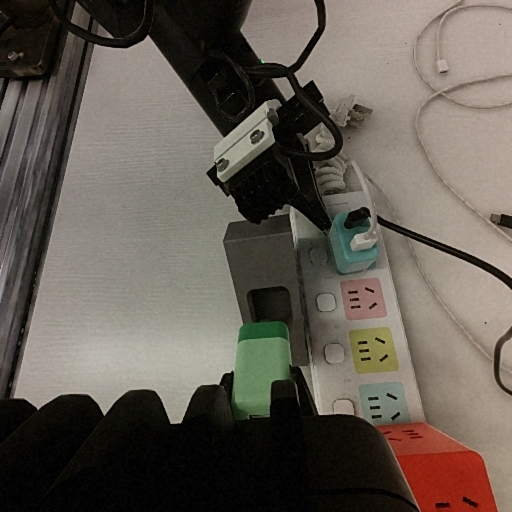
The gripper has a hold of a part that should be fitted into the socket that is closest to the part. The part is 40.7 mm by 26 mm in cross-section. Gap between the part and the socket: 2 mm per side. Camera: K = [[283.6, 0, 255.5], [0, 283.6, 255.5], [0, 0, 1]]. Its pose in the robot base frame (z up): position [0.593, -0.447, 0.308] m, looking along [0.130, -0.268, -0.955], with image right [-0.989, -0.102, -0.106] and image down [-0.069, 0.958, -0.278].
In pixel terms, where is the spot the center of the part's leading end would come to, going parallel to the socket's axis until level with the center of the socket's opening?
(266, 299)
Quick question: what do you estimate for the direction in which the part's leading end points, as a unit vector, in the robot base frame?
[0.12, -0.69, -0.71]
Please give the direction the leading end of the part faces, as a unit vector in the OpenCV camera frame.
[0.03, -0.48, 0.88]
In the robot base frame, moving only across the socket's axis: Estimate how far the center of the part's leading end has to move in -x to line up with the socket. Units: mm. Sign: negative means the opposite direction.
4
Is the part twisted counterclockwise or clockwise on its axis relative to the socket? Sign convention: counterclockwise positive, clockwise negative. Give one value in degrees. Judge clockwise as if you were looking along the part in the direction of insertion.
-3
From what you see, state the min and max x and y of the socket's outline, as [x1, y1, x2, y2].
[244, 285, 295, 338]
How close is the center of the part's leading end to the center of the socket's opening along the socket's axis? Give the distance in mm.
29 mm
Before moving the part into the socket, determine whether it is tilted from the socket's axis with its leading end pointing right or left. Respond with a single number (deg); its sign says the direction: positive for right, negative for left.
-1
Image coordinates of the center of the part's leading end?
(266, 328)
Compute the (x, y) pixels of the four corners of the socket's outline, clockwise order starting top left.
(244, 290), (288, 285), (295, 334), (255, 338)
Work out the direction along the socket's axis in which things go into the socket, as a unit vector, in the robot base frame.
[0.11, -0.69, -0.72]
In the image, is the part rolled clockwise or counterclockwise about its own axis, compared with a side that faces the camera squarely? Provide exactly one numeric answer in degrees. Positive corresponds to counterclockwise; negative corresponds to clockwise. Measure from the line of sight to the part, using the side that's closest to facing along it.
6
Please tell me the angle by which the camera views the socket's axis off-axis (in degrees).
39 degrees
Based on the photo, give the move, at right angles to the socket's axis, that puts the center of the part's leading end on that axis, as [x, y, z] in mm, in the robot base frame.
[-3.6, 8.7, -8.9]
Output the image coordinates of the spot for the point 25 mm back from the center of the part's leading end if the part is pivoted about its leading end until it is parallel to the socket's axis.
(265, 360)
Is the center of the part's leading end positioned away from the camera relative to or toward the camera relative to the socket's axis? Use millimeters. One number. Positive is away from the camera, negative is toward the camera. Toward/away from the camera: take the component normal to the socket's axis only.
-13
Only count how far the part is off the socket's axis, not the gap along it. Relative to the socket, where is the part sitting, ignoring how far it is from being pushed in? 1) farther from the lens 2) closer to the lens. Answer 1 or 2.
2
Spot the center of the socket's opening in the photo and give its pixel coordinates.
(271, 313)
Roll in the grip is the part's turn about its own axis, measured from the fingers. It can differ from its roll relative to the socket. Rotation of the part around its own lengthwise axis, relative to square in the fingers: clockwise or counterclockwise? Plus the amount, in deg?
0 degrees
